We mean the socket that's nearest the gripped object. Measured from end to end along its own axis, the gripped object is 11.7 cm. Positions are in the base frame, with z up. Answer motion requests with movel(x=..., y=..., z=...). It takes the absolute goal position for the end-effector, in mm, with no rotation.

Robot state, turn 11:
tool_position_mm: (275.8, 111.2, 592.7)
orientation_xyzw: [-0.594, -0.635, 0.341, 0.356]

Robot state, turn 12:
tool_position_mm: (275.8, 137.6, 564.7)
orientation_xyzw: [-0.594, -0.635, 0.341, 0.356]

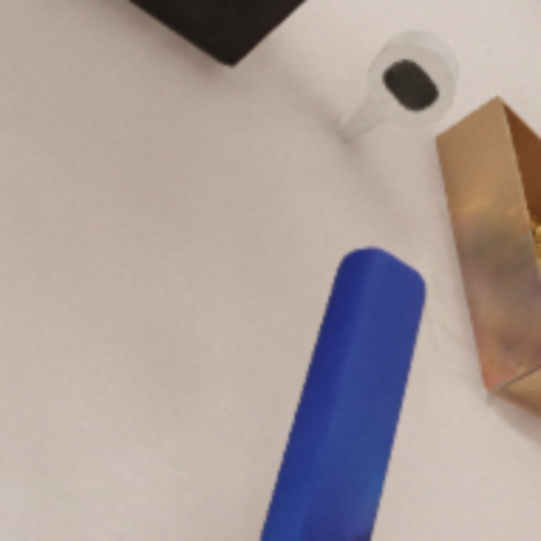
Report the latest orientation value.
[-0.594, -0.635, 0.341, 0.356]
